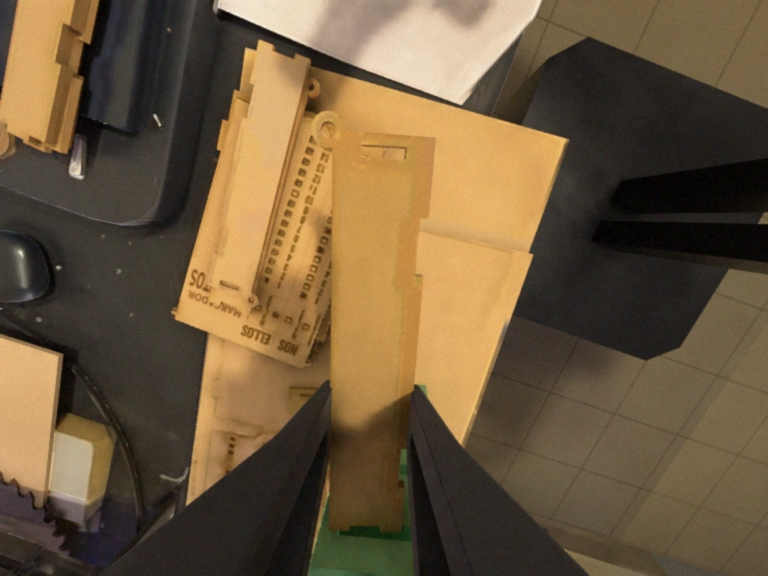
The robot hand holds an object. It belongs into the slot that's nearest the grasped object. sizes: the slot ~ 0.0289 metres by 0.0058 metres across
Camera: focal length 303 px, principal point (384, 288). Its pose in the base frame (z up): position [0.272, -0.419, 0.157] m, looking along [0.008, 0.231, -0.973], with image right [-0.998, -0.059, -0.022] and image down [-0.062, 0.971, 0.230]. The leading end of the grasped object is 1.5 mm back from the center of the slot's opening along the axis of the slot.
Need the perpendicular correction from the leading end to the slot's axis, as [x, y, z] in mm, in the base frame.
[-4.6, 0.0, -0.4]

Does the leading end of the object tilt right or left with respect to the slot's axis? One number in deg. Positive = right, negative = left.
0

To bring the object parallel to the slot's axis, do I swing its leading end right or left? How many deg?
0°

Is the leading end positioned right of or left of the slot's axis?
Left

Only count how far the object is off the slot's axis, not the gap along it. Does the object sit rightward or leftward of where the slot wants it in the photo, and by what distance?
Leftward, 5 mm

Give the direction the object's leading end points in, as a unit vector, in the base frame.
[0.00, 1.00, -0.02]

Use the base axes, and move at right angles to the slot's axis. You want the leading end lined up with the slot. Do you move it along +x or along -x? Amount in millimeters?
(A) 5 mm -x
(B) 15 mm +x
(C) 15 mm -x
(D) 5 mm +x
A

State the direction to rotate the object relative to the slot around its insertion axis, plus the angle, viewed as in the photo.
clockwise, 3°

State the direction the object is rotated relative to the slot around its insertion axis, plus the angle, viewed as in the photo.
counterclockwise, 3°

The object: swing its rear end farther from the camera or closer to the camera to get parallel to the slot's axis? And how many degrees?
Farther, 1°

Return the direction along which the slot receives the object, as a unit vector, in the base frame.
[0.00, 1.00, 0.00]

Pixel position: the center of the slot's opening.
(377, 530)

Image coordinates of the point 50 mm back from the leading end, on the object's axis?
(370, 407)

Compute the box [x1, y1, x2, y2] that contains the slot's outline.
[336, 518, 417, 542]

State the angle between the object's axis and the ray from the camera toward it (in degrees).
37°

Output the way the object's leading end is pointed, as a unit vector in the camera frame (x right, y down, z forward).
[-0.05, 0.97, 0.25]

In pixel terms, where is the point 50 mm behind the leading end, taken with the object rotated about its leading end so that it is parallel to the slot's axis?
(371, 405)

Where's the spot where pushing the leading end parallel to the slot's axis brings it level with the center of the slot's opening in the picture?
(364, 530)

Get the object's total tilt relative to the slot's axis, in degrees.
1°
